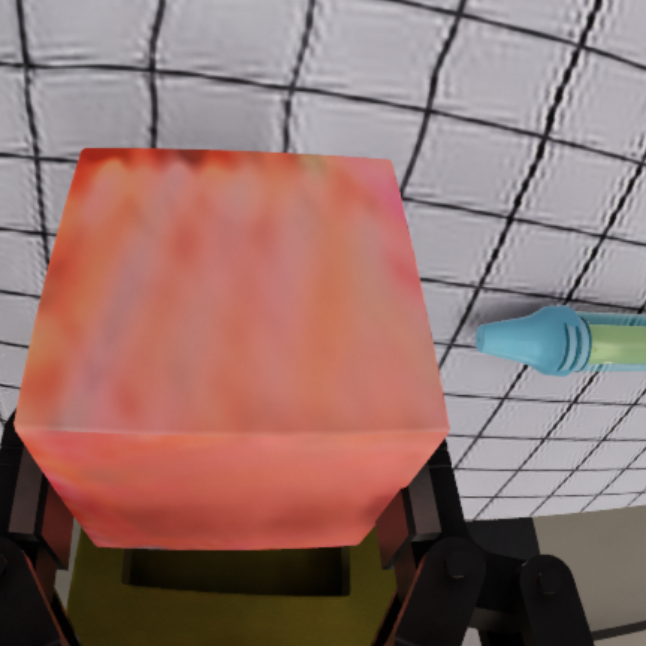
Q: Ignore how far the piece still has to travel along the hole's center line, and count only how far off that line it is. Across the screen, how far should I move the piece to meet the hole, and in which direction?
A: 5 mm to the right
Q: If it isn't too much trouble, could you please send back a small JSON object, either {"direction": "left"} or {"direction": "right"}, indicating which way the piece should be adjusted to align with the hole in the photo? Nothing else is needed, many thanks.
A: {"direction": "right"}
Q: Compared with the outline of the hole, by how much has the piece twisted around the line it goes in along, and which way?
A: Anticlockwise, 4.1°.
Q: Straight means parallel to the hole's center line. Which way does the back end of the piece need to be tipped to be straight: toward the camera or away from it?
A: The back end needs to be tipped away from the camera.
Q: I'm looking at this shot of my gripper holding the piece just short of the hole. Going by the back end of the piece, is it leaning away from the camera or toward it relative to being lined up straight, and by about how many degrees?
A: Toward the camera, 7.1°
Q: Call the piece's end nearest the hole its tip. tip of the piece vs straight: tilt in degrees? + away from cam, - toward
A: +7.1°
